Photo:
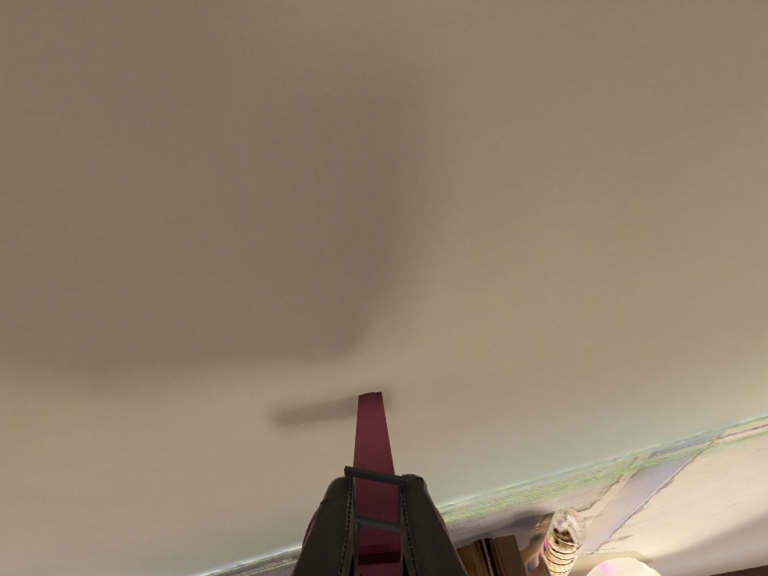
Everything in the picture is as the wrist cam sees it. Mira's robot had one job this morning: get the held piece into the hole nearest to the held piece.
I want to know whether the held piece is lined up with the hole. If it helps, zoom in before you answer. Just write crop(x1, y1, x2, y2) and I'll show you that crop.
crop(280, 406, 450, 576)
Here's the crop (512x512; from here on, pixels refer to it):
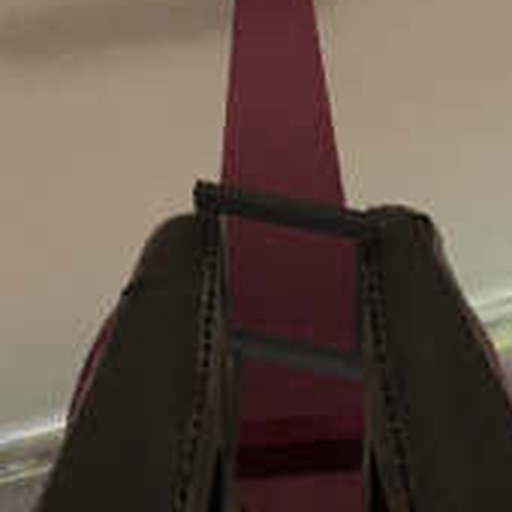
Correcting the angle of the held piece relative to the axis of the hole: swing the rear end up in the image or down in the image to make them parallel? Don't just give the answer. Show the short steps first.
Leading end at x=292, y=360
10 mm back along its center line: x=290, y=281
If it were straight, that would be at x=292, y=325
The difference has a component of 45.9 px up in the image
At about 14.86 px/mm, that's 45.9 / 14.86 = 3.1 mm
Its rear end leans asin(3.1 / 10) = 18° that way, so its leading end points down in the image
Final answer: down
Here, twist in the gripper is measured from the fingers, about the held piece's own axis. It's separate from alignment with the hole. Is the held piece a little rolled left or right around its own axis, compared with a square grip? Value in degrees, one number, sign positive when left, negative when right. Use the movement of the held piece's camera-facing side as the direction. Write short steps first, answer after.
Across its leading end, its midline runs from x=208, y=342 to x=379, y=379
Square in the fingers, that would run from x=204, y=364 to x=380, y=356
So it's rolled about 14° left
Final answer: 14
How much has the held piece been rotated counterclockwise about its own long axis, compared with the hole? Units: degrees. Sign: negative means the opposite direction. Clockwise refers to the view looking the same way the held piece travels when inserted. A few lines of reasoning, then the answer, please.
Across its leading end, its midline runs from x=208, y=342 to x=379, y=379
Matched to the hole, that would run from x=204, y=366 to x=380, y=354
So it's rolled about 16° clockwise
Final answer: -16
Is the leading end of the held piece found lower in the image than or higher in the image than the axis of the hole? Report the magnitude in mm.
higher, 1.9 mm
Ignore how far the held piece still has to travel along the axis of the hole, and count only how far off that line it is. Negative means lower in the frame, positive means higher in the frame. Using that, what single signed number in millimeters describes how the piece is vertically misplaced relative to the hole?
+1.9 mm
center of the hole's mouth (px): x=292, y=446
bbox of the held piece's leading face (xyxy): [206, 336, 380, 385]
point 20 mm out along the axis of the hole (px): x=291, y=394
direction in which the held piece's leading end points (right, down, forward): [0.01, 0.88, 0.47]
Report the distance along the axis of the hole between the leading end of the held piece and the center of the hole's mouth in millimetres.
Hard to tell from nearly end-on: roughly 11 to 25 mm. A side view would help.
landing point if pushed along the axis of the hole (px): x=293, y=421
